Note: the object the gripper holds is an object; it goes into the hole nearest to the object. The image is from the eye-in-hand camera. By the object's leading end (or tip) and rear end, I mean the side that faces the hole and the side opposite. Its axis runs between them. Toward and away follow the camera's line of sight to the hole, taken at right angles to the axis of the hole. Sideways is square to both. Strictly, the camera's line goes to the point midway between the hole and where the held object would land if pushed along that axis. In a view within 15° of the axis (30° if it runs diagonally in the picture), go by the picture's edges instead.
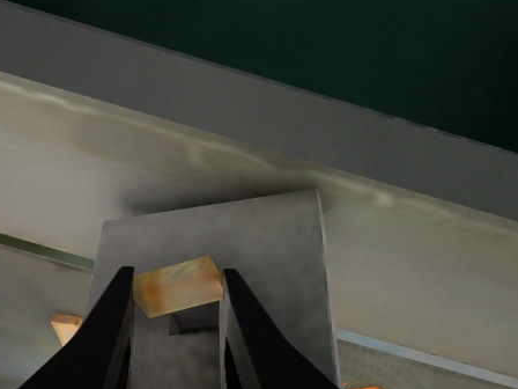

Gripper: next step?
Swing the object's rear end 4° to the right, pivoting on its leading end. Roll it 6° clockwise, as seen from its rear end. Move the object 2.9 mm to the right. Then slide it straight in.

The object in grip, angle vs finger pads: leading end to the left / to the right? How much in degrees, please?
Right, 23°

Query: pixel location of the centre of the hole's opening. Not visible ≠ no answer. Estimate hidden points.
(212, 320)

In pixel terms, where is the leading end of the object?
(187, 301)

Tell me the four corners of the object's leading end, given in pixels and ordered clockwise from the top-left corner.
(149, 305), (227, 285), (228, 297), (149, 318)

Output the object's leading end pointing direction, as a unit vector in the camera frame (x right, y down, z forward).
[0.33, 0.64, 0.69]

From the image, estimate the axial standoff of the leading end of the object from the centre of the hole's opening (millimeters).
12.0 mm

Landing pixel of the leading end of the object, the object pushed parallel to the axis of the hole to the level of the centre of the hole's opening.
(202, 328)
